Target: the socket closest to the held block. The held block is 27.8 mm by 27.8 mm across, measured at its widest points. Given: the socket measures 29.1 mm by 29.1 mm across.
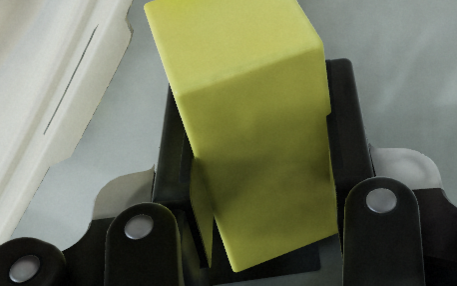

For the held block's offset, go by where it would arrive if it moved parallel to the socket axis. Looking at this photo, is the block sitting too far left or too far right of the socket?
It's sitting too far right.
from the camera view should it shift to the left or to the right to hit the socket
to the left
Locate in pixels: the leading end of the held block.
(271, 206)
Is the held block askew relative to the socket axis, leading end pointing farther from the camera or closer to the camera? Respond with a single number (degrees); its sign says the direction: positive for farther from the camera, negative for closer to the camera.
1.0
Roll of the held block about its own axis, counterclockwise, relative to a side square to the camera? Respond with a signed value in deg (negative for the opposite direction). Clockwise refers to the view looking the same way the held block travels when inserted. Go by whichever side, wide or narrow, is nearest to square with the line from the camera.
8.2
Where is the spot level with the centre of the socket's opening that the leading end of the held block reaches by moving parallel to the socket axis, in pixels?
(273, 215)
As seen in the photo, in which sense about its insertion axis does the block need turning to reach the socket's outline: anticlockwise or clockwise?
clockwise
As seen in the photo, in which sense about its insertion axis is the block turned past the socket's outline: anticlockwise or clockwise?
anticlockwise
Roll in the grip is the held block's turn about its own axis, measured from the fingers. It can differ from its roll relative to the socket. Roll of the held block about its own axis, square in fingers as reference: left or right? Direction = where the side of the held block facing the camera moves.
Right
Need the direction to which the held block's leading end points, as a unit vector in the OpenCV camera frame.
[0.13, 0.73, 0.67]
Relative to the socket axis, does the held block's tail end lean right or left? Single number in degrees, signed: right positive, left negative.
-0.4
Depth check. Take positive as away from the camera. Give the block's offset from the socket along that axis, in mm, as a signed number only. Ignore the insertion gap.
+1.6
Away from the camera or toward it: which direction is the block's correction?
Toward the camera.
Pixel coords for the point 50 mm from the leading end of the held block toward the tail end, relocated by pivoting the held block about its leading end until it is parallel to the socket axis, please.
(238, 57)
